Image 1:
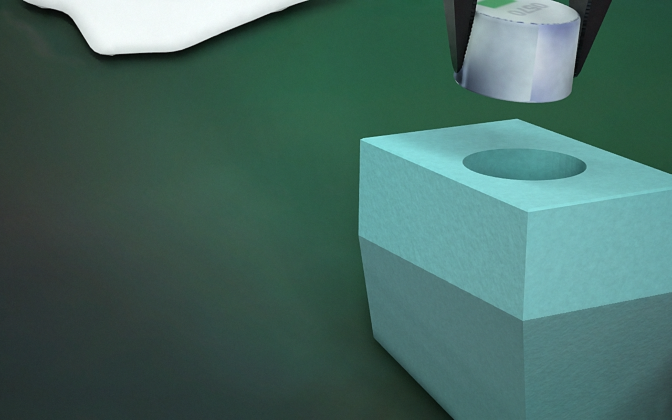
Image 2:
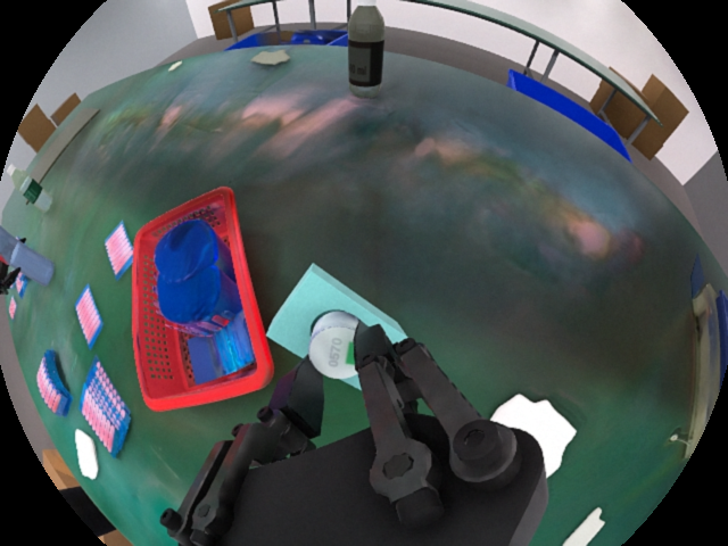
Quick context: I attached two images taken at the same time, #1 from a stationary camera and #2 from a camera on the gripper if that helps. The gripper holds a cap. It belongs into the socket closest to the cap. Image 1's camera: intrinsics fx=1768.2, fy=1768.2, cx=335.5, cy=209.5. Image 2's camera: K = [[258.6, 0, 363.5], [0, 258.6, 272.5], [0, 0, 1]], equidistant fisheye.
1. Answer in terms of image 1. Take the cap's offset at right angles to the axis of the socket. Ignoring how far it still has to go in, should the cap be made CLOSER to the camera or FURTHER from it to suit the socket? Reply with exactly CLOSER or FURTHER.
FURTHER

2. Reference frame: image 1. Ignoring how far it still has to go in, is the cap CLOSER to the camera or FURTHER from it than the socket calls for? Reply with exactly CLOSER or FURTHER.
CLOSER

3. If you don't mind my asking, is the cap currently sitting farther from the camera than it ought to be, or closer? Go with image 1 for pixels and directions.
closer

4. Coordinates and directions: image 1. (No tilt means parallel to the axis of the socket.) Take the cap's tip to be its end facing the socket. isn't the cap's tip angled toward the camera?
no

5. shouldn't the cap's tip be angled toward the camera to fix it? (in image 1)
yes

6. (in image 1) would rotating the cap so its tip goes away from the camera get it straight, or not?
no

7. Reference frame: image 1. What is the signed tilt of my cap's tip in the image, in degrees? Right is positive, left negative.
-5.4°

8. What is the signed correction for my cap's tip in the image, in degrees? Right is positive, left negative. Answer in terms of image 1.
5.4°

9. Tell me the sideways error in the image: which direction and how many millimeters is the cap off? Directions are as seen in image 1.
Left, 4.3 mm
